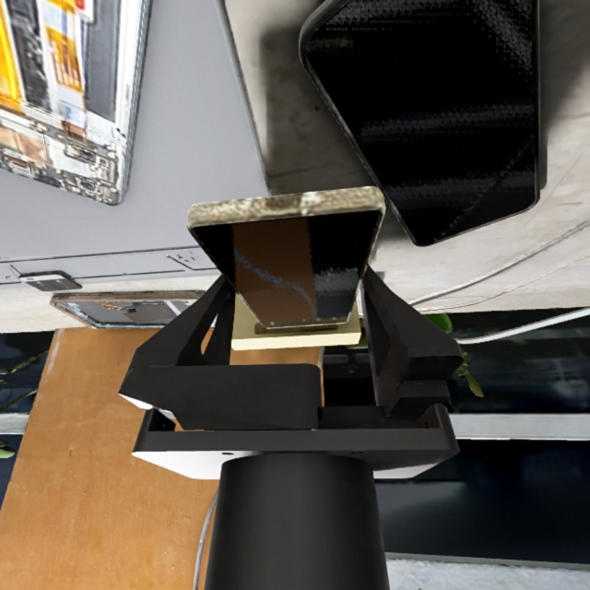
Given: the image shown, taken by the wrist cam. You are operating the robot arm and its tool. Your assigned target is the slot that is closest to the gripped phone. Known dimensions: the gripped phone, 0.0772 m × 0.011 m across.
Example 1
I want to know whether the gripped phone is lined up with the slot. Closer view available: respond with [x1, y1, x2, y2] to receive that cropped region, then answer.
[140, 110, 470, 440]
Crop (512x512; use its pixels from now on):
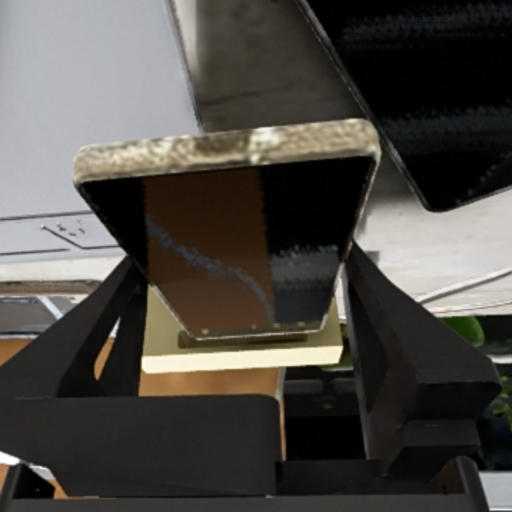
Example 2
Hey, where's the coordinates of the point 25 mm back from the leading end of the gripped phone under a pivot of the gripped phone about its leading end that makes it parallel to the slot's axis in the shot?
(253, 309)
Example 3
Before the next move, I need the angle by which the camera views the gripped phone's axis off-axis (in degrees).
15
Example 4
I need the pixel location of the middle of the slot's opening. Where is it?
(242, 335)
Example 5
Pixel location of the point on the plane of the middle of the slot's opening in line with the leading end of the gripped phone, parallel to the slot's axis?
(257, 332)
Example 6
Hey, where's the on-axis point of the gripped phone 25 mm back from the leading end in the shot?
(254, 315)
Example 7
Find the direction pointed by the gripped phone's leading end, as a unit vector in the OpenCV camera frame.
[0.08, 0.34, 0.94]
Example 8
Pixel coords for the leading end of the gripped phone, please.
(256, 327)
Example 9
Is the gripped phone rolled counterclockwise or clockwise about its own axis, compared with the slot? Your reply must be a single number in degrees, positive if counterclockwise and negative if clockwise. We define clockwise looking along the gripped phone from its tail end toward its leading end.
1
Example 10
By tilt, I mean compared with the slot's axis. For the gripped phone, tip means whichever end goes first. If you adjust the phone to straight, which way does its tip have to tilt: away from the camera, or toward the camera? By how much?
Toward the camera, 8 degrees
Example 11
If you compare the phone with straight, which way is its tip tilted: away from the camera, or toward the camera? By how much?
Away from the camera, 8 degrees
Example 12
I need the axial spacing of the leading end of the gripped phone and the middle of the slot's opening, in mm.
8.1
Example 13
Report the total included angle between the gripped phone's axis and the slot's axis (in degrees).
8
